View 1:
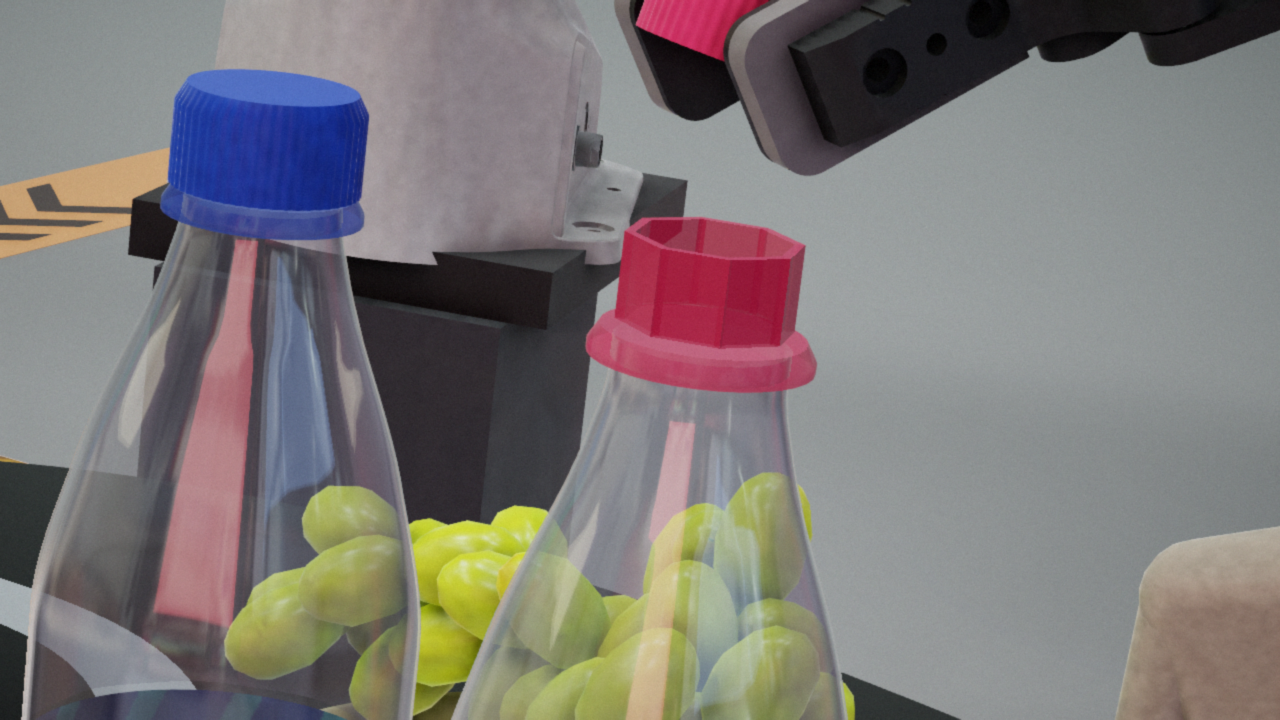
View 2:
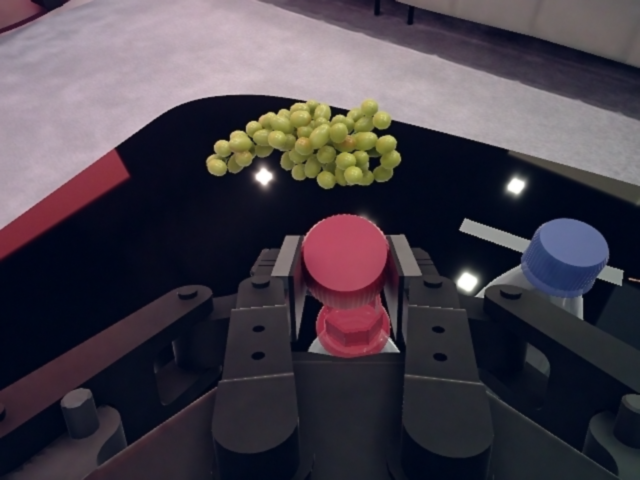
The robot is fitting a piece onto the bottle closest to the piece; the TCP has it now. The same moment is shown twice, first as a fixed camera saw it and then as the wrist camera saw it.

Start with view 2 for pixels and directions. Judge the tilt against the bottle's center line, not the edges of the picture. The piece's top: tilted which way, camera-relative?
Toward the camera.

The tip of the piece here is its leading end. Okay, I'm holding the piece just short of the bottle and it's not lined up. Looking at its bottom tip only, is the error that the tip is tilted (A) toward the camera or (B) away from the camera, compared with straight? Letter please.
B

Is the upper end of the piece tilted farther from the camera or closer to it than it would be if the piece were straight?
closer

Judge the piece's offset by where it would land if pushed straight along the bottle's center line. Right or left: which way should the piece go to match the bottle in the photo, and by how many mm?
Right, 2.5 mm
